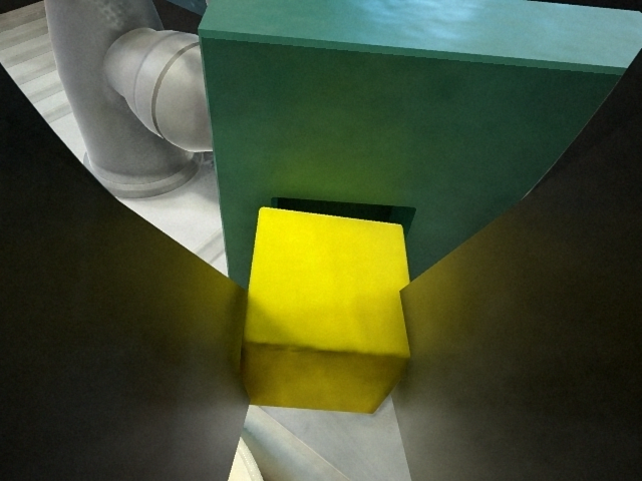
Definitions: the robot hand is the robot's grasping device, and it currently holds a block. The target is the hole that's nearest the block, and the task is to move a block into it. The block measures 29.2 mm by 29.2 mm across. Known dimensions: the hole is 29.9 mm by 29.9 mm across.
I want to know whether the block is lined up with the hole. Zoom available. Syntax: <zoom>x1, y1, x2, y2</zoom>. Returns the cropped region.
<zoom>210, 140, 500, 430</zoom>
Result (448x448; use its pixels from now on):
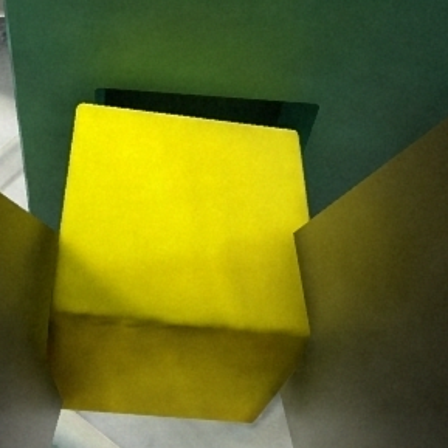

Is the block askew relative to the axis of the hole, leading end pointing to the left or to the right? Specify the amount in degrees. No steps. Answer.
Left, 0.3°

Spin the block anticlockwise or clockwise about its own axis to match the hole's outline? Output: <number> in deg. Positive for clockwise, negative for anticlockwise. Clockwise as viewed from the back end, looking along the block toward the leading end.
-5.1

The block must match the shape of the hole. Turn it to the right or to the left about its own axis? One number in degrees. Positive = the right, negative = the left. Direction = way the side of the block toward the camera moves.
-5.1

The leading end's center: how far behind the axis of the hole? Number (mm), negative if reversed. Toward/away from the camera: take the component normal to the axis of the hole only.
-0.1

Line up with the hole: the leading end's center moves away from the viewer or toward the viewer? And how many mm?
Away, 0.1 mm

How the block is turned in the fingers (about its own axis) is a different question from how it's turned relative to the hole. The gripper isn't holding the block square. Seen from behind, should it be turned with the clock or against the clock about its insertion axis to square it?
It should be turned against the clock.

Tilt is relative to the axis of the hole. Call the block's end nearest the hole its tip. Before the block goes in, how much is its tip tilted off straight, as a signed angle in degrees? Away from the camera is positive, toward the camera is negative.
-1.8°

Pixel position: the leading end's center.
(171, 181)

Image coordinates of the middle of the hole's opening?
(196, 167)

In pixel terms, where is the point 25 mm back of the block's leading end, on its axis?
(168, 343)

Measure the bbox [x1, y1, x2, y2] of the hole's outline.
[94, 87, 320, 231]

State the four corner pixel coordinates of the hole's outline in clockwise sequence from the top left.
(94, 87), (320, 103), (276, 231), (95, 220)

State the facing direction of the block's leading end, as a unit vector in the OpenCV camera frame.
[0.01, -0.78, 0.63]

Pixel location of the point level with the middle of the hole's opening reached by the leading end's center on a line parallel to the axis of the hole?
(171, 167)

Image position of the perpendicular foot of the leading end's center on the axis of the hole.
(196, 181)

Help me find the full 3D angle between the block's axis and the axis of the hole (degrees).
1.9°
